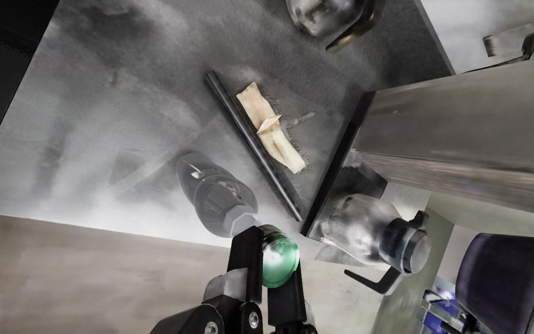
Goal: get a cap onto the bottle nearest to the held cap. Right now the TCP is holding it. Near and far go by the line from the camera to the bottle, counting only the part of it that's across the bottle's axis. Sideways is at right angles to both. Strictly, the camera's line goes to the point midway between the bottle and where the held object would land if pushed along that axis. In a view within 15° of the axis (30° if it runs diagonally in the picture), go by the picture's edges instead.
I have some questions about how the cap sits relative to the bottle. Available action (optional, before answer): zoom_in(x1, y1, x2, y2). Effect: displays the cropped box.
zoom_in(210, 170, 310, 270)
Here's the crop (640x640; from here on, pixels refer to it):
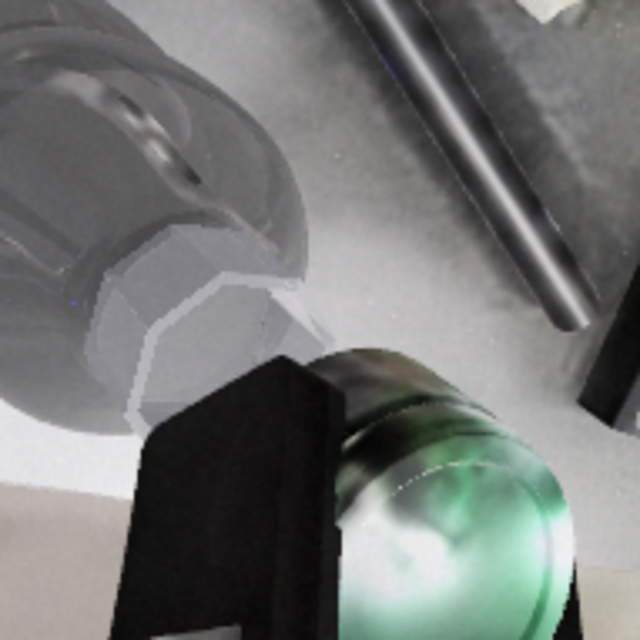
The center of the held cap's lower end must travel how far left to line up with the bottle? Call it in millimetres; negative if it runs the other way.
0.6
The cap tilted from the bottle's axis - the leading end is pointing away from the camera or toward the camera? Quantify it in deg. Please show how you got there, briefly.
If it were straight, the cap would be seen about 42° from end-on
It's seen about 39° from end-on
Its back end leans 42 - 39 = 3° toward the camera, so its leading end points away from the camera
Final answer: 3° away
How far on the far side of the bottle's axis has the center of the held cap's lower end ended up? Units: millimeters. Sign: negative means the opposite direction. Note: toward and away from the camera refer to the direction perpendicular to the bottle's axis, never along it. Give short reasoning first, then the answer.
Leading end at [341, 491], bottle at [235, 377]
Gap along the axis ≈ 14.2 mm
Pushed straight on, it lands at [283, 425]
Its miss has a component of 68.1 px away from the camera
Scale that way ≈ 7.26 px/mm
Offset = 68.1 / 7.26 = 9.4 mm
Final answer: 9.4
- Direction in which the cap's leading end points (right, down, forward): [-0.47, -0.09, 0.88]
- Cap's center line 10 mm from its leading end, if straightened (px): [388, 546]
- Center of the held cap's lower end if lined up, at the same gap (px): [289, 441]
